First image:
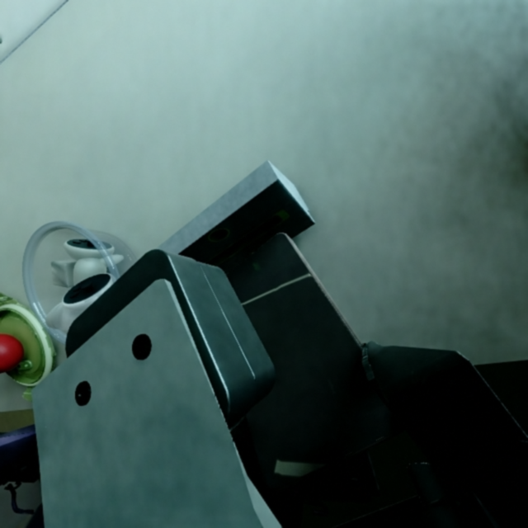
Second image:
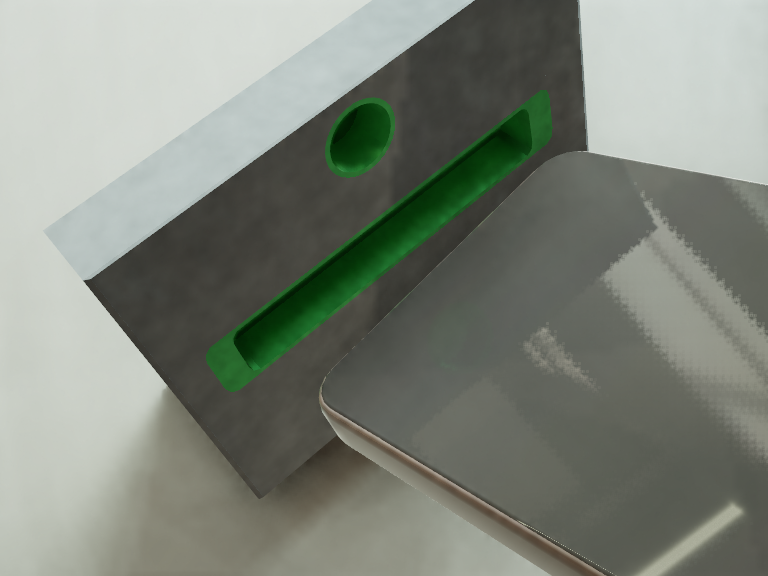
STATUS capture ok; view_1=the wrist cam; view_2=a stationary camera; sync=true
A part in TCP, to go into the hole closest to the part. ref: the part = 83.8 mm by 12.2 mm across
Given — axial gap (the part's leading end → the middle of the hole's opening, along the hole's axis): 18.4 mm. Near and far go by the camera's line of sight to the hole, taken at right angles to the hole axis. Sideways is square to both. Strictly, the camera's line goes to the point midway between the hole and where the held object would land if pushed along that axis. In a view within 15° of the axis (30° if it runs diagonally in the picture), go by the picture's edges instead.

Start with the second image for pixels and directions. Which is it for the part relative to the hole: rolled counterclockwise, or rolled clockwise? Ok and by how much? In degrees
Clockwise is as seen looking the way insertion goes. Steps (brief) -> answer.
Across its leading end, its midline runs from (325, 400) to (554, 173)
Matched to the hole, that would run from (327, 403) to (553, 170)
So it's rolled about 1° clockwise
=> Clockwise, 1°
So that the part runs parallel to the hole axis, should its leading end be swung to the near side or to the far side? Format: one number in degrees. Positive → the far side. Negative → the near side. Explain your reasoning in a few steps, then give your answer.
If it were straight, the part would be seen about 58° from end-on
It's seen about 46° from end-on
Its back end leans 58 - 46 = 12° to the near side, so its leading end points to the far side
=> -12
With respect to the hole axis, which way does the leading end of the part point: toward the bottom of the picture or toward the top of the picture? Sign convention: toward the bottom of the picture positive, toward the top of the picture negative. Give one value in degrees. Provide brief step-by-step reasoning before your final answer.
Leading end at (447, 279)
50 mm back along its center line: (641, 350)
If it were straight, that would be at (627, 423)
The difference has a component of 64.7 px toward the top of the picture
At about 5.59 px/mm, that's 64.7 / 5.59 = 11.6 mm
Its back end leans asin(11.6 / 50) = 13° that way, so its leading end points toward the bottom of the picture
=> 13
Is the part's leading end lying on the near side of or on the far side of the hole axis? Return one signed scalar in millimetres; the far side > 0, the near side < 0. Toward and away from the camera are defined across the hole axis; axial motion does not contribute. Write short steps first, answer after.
The second image: leading end at (447, 279), hole at (393, 236)
The first image: leading end at (248, 261), hole at (240, 244)
Let g be the gap along the axis, d the offset away from the second image's camera, and s the offset downward in the second image
s ≈ -0.2 mm
In the second image it looks 14.9 mm out along the axis: 0.8 g + 0.6 d = 14.9
In the first image it looks 0.3 mm across the axis (right is positive): 0.7 d - 0.71 s = 0.3
Solving: g = 18.5 mm, d = 0.2 mm
=> 0.2
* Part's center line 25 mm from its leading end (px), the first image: (257, 282)
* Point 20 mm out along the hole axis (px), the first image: (248, 263)
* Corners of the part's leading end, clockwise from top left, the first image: (212, 284), (278, 230), (285, 237), (221, 288)
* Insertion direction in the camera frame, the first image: [-0.39, -0.85, 0.36]
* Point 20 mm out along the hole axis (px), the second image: (451, 283)
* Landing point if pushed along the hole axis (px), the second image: (394, 236)
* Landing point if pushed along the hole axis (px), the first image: (240, 244)
